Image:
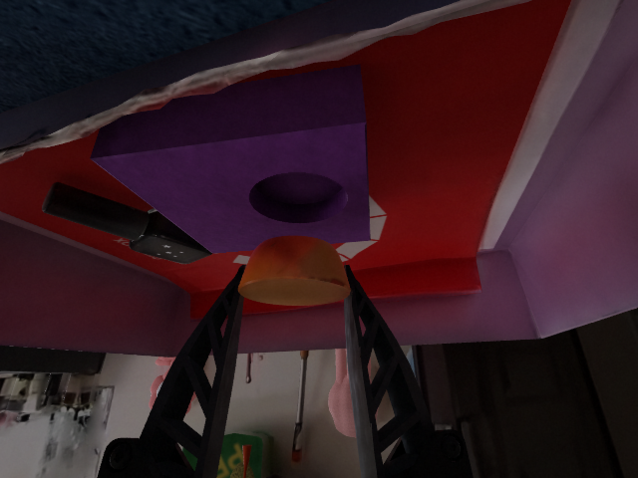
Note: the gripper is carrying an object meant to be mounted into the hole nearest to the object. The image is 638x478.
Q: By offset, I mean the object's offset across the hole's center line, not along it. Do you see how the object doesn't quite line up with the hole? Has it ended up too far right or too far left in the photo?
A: It's ended up too far left.
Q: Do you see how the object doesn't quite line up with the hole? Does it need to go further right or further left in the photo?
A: It needs to go further right.
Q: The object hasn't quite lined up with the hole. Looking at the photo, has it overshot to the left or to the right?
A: It has overshot to the left.
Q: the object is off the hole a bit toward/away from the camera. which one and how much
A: away, 2.3 mm
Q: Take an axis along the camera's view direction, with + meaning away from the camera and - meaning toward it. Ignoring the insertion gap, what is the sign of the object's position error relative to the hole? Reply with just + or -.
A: +
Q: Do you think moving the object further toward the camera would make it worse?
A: No
